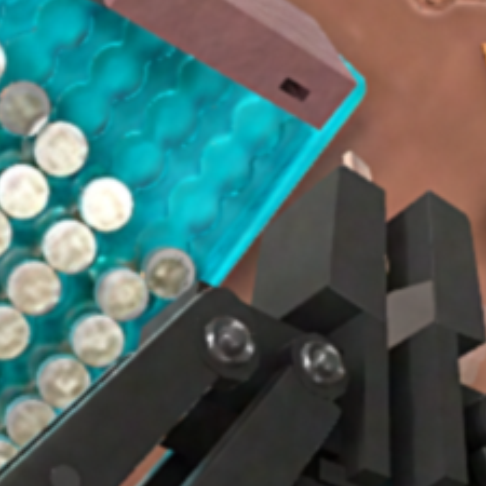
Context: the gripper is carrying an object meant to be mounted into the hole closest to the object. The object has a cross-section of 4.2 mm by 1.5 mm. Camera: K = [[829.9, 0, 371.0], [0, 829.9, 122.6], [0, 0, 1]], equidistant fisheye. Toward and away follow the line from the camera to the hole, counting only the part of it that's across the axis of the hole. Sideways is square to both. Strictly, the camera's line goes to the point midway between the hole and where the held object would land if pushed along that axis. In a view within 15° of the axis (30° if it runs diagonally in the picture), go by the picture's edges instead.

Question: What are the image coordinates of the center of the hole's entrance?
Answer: (294, 89)

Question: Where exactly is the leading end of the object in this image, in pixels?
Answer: (355, 161)

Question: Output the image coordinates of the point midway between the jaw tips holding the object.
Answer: (368, 200)

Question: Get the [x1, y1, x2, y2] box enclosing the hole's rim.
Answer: [278, 76, 311, 102]

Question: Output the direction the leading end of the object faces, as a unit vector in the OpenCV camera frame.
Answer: [-0.12, -0.53, 0.84]

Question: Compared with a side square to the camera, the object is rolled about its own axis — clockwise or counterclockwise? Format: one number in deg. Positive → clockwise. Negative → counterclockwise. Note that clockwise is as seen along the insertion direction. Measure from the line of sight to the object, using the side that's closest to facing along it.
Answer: -31

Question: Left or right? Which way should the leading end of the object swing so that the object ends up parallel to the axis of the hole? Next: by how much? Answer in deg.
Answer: Hard to tell from this view: probably between 43° left and 6° left. A closer look or another angle would help.

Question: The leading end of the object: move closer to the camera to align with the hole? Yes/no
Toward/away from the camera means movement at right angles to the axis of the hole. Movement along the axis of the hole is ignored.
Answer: Yes

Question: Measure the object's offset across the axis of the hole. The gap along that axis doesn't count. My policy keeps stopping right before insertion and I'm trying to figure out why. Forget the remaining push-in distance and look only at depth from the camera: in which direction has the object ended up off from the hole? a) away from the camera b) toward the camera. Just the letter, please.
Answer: a

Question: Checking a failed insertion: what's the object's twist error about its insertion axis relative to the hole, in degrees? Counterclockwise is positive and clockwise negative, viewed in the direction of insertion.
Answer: -10°

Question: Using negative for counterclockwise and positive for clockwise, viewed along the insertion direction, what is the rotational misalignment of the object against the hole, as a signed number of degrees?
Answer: +10°

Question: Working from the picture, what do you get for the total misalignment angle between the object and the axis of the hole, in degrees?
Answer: 12°
